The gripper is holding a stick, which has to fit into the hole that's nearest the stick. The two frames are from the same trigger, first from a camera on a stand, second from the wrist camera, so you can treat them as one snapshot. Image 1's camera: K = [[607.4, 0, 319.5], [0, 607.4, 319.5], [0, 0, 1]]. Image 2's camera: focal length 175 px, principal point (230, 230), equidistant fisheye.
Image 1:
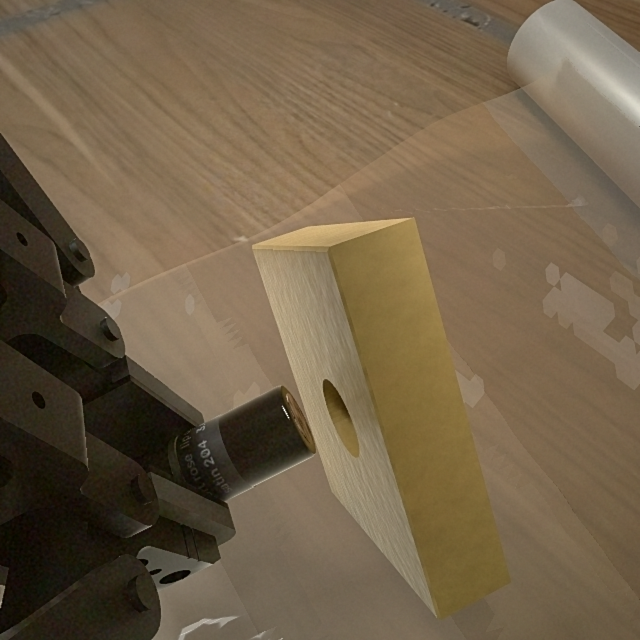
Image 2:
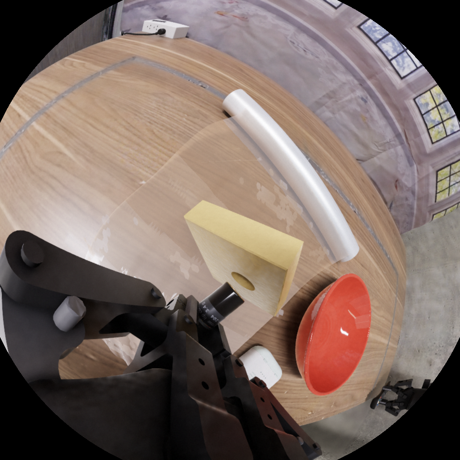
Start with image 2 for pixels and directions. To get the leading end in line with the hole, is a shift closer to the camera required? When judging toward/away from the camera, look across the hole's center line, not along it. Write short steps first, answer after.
Image 2: leading end at (236, 291), hole at (242, 281)
Image 1: leading end at (300, 418), hole at (340, 418)
Let g be the gap along the axis, d the offset away from image 2's camera, and s the offset to the right in image 2
s ≈ 0.6 mm
In image 2 it looks 7.6 mm out along the axis: 0.95 g + 0.3 d = 7.6
In image 1 it looks -3.5 mm across the axis (down is positive): 0.74 d + 0.67 s = -3.5
Solving: g = 9.7 mm, d = -5.3 mm
Answer: No

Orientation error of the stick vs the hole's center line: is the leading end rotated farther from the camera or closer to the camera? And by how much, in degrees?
Closer, 16 deg

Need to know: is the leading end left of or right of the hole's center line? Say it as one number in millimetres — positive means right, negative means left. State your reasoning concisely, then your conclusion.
Leading end at (236, 291), hole at (242, 281)
Gap along the axis ≈ 9.6 mm
Pushed straight in, it lands at (244, 280)
Its miss has a component of 0.8 px right
Scale that way ≈ 1.47 px/mm
Offset = 0.8 / 1.47 = 0.5 mm
Answer: 0.5

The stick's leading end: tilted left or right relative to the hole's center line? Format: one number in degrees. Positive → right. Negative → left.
11
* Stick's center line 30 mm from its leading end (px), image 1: (186, 475)
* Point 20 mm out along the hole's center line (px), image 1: (262, 450)
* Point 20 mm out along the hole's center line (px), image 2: (224, 303)
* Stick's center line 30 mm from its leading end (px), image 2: (201, 319)
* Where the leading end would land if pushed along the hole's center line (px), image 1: (337, 402)
